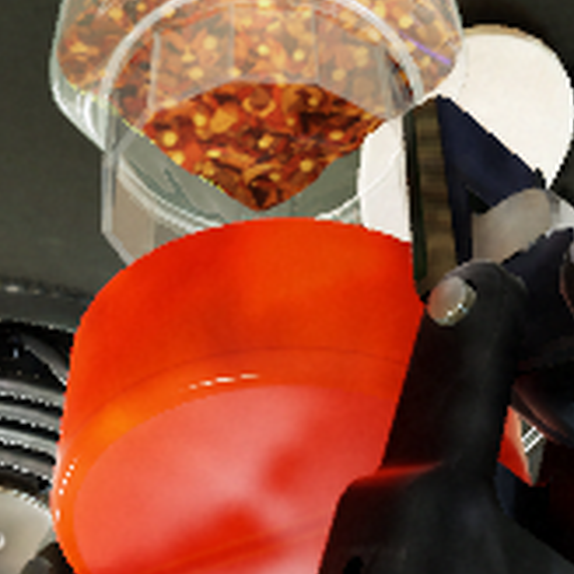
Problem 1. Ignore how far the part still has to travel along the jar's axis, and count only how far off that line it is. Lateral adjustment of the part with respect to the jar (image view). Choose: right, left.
Left
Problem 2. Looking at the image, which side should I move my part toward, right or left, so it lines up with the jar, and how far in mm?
Left, 3 mm
